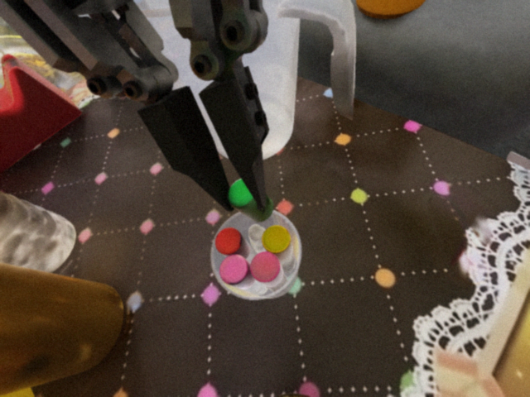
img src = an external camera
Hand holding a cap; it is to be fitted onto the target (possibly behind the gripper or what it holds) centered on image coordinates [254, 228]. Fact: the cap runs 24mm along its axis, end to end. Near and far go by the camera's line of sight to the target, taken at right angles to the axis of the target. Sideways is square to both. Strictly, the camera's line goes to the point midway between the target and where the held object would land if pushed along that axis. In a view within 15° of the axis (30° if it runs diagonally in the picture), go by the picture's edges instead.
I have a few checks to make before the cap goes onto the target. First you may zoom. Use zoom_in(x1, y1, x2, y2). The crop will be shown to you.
zoom_in(200, 180, 300, 280)
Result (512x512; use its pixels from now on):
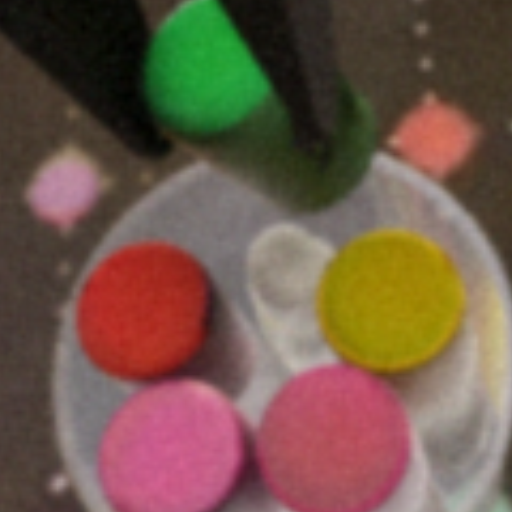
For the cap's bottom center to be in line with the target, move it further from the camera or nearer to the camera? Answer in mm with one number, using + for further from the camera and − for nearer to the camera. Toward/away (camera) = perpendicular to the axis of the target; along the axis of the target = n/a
-3
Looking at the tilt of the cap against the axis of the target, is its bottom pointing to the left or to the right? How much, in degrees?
right, 12°
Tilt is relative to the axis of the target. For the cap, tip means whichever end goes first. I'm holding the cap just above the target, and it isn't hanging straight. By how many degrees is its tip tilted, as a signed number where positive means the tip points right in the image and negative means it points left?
12°
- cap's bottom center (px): (307, 144)
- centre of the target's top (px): (276, 249)
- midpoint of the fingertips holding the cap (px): (254, 146)
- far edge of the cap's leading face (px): (277, 89)
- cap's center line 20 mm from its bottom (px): (227, 75)
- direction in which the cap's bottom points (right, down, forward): [0.36, 0.37, 0.85]
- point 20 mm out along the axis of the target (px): (238, 188)
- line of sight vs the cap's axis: 31°
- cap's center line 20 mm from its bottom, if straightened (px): (269, 61)
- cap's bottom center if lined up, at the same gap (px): (248, 204)
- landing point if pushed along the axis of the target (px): (329, 193)
